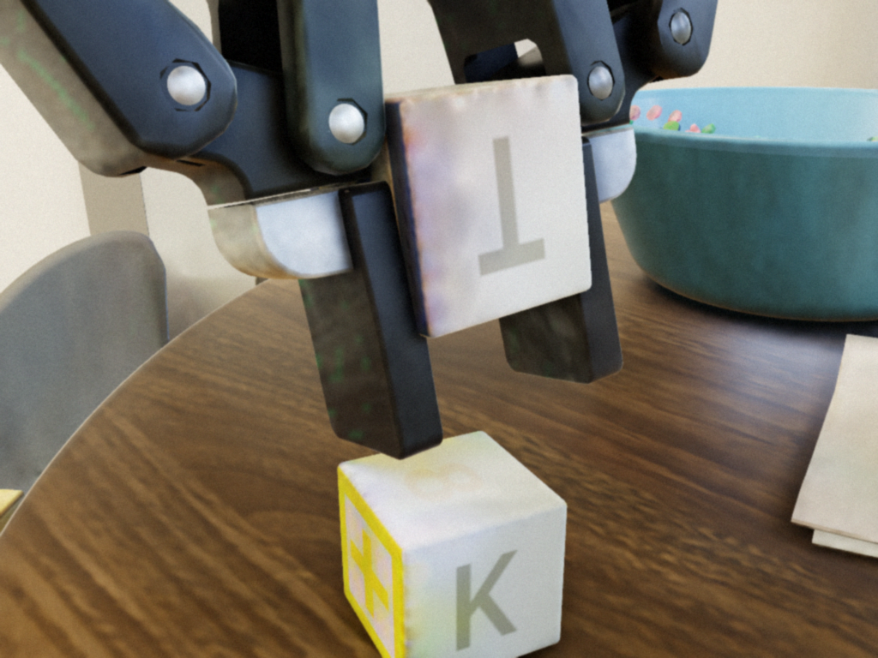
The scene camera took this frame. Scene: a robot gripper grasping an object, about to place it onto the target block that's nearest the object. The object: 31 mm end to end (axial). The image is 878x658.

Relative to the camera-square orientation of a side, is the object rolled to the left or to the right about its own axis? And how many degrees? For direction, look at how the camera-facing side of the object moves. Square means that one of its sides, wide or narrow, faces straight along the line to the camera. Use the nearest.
right, 33.8 degrees

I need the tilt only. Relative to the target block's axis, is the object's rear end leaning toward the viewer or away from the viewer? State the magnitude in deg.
away, 3.8 degrees

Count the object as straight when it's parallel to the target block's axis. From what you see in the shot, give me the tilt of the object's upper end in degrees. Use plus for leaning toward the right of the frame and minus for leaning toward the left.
-6.1°

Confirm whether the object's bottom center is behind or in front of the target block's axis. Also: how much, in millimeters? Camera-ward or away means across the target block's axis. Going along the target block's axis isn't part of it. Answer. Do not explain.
in front, 3.6 mm

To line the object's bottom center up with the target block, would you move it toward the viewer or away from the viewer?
away

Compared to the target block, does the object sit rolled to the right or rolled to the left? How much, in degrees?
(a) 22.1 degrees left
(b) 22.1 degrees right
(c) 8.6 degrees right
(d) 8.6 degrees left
c
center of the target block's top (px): (447, 480)
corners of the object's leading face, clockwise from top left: (325, 306), (476, 266), (596, 290), (429, 342)
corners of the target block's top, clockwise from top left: (334, 461), (483, 427), (570, 501), (401, 549)
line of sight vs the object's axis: 75.4 degrees
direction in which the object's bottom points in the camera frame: [0.11, 0.95, 0.28]
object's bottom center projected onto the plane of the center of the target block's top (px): (456, 491)
